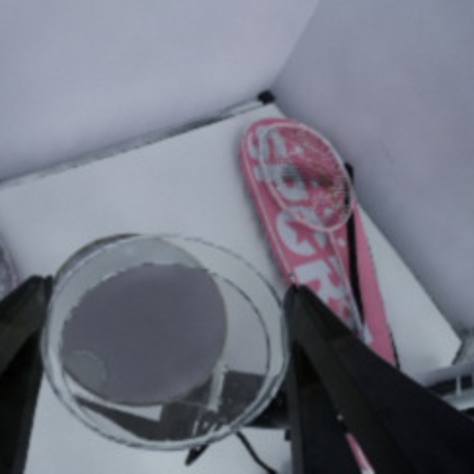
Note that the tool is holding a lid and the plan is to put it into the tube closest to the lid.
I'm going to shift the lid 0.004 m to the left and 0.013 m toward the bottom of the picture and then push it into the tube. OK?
No. That move goes the wrong way. Swing the lid's tail end 14° to the right and 12° toward the bottom of the picture, pivoting on its leading end. Move the lid 0.004 m to the left and 0.013 m toward the top of the picture. Then guide it straight in.
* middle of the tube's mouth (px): (140, 316)
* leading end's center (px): (164, 346)
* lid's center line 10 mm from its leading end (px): (164, 333)
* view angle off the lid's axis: 21°
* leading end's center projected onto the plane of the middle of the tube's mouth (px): (150, 353)
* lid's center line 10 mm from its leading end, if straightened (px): (173, 341)
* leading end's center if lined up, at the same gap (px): (152, 303)
